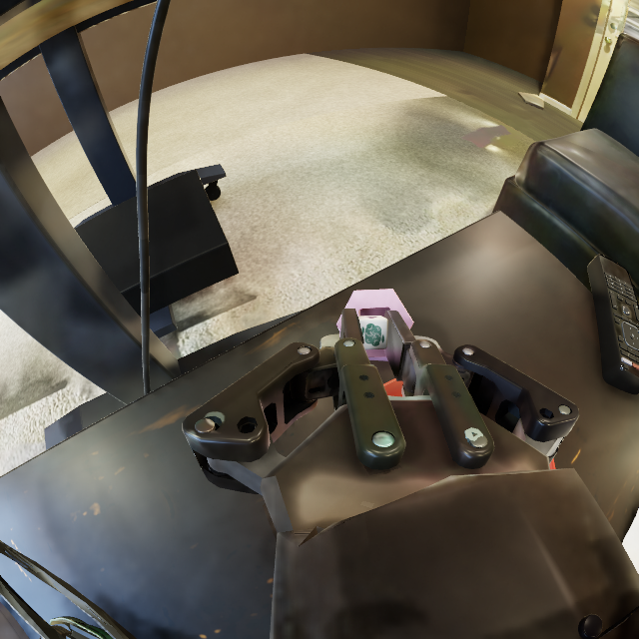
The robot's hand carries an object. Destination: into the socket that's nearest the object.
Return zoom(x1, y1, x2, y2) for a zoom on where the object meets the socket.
zoom(320, 270, 420, 370)
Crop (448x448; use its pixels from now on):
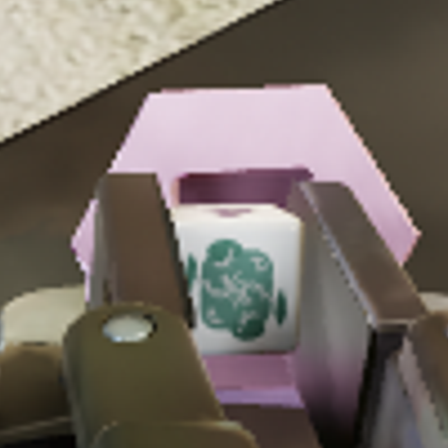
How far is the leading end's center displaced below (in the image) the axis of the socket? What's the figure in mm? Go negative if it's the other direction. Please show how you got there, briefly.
Leading end at [212, 267], socket at [243, 240]
Gap along the axis ≈ 4.9 mm
Pushed straight in, it lands at [214, 265]
Its miss has a component of 25.4 px toward the bottom of the picture
Scale that way ≈ 7.7 px/mm
Offset = 25.4 / 7.7 = 3.3 mm
Final answer: +3.3
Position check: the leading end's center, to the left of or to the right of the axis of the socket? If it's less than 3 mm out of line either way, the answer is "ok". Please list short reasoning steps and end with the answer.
Leading end at [212, 267], socket at [243, 240]
Gap along the axis ≈ 4.9 mm
Pushed straight in, it lands at [214, 265]
Its miss has a component of 28.6 px to the left
Scale that way ≈ 7.74 px/mm
Offset = 28.6 / 7.74 = 3.7 mm
Final answer: Left
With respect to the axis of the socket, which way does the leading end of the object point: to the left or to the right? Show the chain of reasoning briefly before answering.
Leading end at [212, 267]
10 mm back along its center line: [225, 281]
If it were straight, that would be at [206, 272]
The difference has a component of 18.6 px to the right
At about 8.4 px/mm, that's 18.6 / 8.4 = 2.2 mm
Its rear end leans asin(2.2 / 10) = 13° that way, so its leading end points to the left
Final answer: Left
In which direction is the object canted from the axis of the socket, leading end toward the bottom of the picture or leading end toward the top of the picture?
Up
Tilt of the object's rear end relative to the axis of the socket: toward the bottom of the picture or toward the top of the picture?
Down
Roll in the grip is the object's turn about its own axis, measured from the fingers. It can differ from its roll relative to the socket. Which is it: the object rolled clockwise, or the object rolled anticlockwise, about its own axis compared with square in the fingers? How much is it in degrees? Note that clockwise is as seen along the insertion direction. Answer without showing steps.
Anticlockwise, 2 degrees
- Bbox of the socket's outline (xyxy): [169, 165, 316, 314]
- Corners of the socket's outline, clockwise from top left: [169, 171], [311, 165], [316, 310], [174, 314]
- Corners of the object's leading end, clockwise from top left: [149, 203], [276, 203], [272, 330], [147, 332]
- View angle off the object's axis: 13 degrees
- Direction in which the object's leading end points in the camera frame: [-0.01, -0.13, 0.99]
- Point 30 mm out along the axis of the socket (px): [231, 251]
